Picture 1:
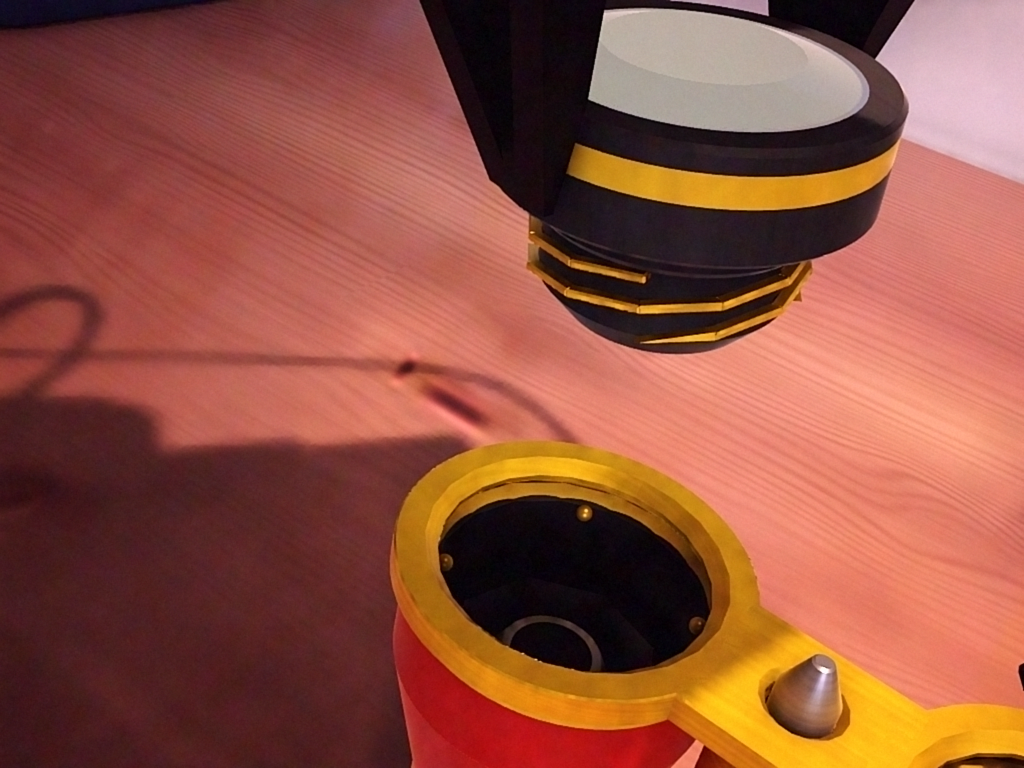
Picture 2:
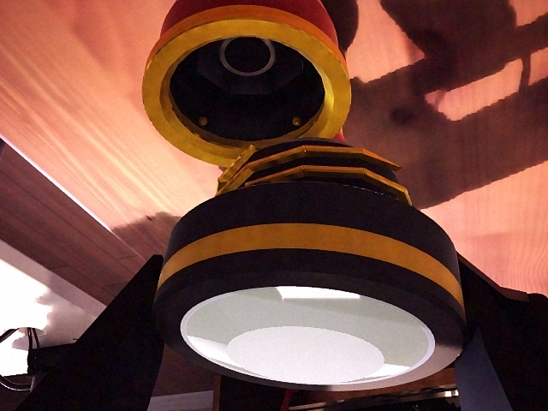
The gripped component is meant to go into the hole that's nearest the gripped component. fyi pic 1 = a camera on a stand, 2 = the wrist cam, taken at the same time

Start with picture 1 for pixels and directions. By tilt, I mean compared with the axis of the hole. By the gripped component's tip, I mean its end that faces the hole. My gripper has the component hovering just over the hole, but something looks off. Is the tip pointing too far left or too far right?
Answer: Too far right.
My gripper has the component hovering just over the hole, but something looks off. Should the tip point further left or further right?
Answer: Further left.
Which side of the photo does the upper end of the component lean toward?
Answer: The left.
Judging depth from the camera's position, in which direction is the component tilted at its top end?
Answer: Toward the camera's position
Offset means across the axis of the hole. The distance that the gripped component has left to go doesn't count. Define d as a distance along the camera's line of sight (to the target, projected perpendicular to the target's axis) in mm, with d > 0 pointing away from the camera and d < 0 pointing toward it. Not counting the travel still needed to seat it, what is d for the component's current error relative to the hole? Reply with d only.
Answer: 18.9
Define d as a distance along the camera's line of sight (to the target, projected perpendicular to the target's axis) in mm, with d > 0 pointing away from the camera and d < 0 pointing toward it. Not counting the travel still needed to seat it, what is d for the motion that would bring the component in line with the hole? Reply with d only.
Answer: -18.9
